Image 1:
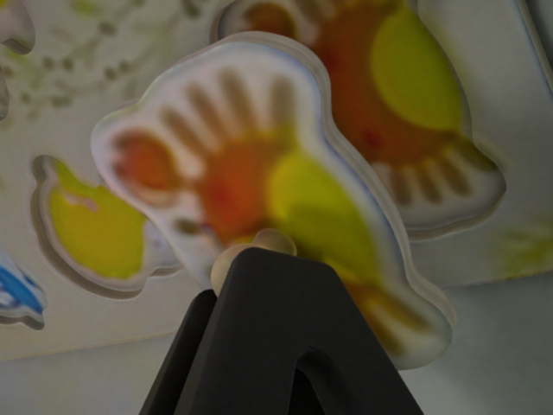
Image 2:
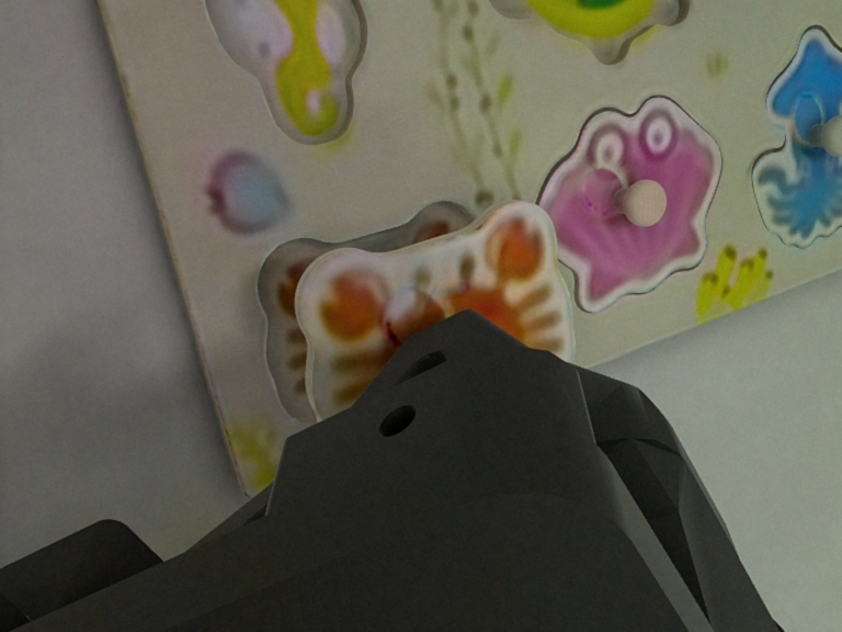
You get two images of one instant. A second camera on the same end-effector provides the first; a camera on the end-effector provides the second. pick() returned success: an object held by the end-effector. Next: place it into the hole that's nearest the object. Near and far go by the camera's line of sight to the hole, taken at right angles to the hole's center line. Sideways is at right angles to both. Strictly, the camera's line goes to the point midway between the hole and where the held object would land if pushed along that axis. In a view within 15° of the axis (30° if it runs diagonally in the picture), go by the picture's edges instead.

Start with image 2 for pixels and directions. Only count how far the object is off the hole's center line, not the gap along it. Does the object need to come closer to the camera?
No.
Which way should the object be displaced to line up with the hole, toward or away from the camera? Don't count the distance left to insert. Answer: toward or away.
away
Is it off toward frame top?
Yes
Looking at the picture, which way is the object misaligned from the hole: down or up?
Up
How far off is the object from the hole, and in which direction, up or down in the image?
1.1 mm up
